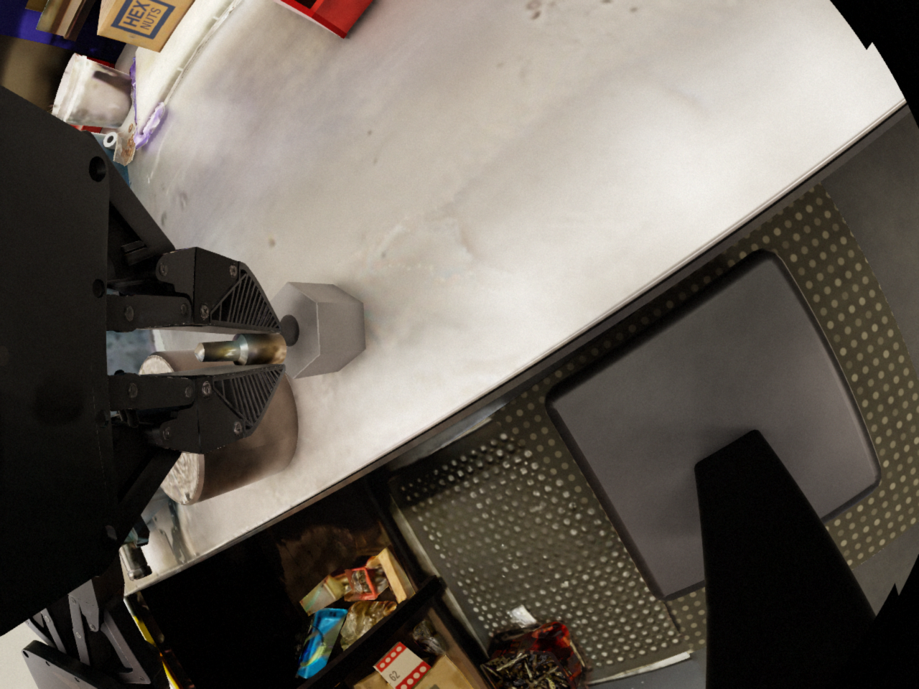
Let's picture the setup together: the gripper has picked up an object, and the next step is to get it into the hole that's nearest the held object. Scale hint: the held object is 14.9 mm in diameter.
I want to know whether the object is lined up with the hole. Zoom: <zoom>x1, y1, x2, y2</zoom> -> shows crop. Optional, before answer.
<zoom>160, 240, 360, 440</zoom>
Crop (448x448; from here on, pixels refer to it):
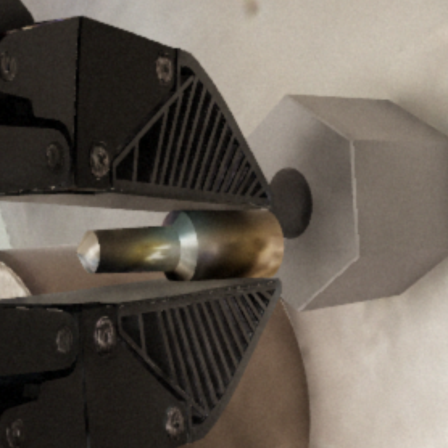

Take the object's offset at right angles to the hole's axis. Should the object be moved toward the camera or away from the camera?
away from the camera

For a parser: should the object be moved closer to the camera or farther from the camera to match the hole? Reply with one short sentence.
It should be moved farther from the camera.

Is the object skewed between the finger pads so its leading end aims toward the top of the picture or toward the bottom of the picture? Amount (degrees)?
up, 0.7 degrees

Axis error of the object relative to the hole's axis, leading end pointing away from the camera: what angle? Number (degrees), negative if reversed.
-1.7

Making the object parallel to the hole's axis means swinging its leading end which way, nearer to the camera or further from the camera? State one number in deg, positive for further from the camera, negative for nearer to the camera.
1.7

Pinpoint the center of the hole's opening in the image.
[288, 203]

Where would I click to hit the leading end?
[262, 244]

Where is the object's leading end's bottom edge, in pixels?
[263, 279]

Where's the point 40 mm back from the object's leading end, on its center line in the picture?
[97, 251]

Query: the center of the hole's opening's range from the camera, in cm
22.2 cm

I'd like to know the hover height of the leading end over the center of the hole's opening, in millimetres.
11 mm

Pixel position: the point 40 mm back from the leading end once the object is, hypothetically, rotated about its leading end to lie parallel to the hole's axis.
[101, 260]

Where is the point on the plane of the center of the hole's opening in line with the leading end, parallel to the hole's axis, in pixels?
[299, 240]
